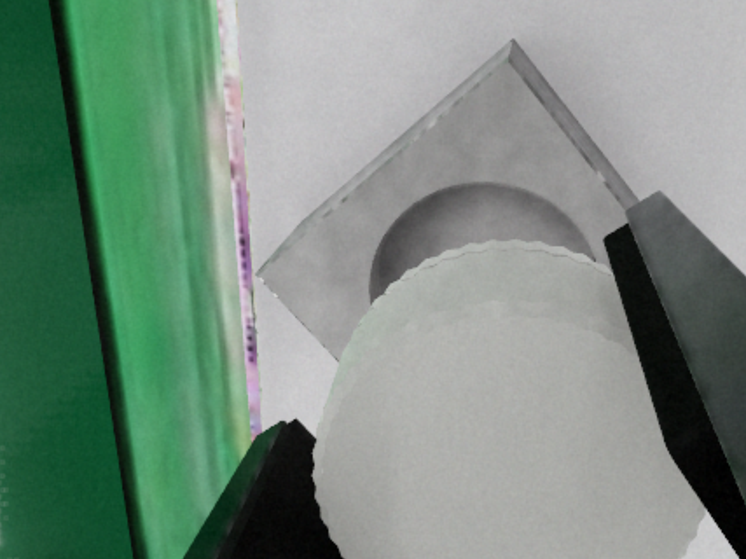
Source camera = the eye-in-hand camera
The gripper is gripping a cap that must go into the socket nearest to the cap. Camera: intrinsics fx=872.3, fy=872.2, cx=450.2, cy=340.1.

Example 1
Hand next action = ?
Move the cap 5.1 mm left and 11.4 mm farther from the camera. Then slide it straight in.
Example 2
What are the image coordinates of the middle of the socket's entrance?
(483,296)
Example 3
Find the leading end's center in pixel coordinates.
(508,398)
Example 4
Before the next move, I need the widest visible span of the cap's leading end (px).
337 px
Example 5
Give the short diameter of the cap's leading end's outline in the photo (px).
296 px
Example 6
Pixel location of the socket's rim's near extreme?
(495,182)
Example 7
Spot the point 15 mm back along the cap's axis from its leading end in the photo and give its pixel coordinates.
(509,470)
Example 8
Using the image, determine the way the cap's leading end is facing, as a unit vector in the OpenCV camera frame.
[0.06, -0.41, 0.91]
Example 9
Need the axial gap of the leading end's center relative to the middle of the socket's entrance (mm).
61.3 mm
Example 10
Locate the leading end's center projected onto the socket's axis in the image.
(456,477)
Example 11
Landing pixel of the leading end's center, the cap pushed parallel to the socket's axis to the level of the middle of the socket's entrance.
(517,240)
